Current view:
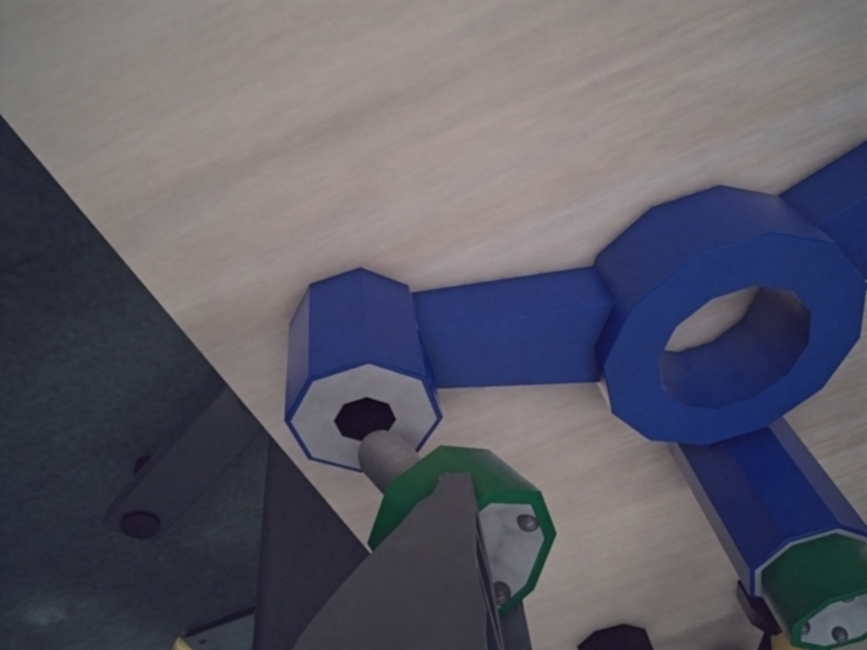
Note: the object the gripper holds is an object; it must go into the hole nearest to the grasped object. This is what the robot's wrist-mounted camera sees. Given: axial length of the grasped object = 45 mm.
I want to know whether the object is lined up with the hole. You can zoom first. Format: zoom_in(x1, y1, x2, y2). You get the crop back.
zoom_in(280, 380, 480, 580)
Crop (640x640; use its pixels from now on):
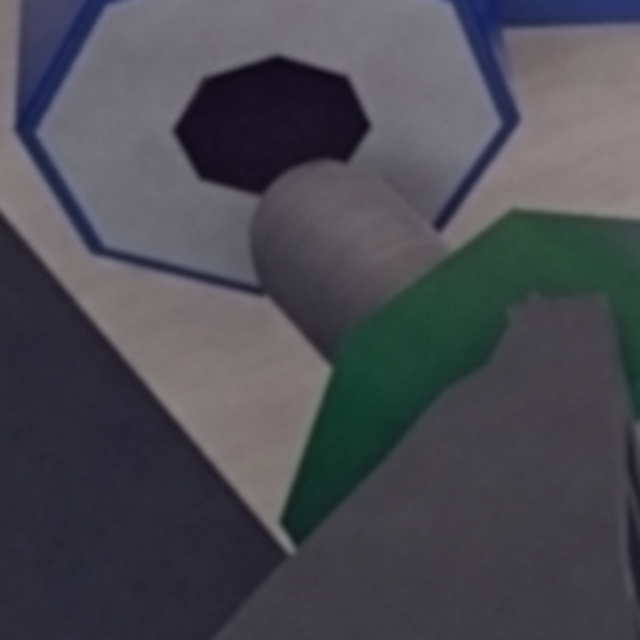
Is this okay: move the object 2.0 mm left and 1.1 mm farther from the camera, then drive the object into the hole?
No. Tilt the object's rear end 24° left and 13° farther from the camera, pivoting on its leading end. Then make that move, and slide it straight in.
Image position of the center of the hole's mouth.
(272,128)
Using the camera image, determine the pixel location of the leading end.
(307,219)
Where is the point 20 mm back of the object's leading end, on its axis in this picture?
(445,361)
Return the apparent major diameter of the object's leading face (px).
147 px
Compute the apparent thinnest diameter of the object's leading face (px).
110 px
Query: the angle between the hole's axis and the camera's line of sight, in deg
44°
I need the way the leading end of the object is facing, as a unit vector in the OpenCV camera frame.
[-0.52, -0.33, 0.79]
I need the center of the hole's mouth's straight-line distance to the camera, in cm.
17.1 cm
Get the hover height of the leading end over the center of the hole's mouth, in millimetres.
10.8 mm
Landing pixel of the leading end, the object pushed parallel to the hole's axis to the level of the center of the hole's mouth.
(297,115)
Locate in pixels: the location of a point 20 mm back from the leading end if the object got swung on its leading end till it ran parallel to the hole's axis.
(328,444)
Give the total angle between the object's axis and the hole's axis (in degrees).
27°
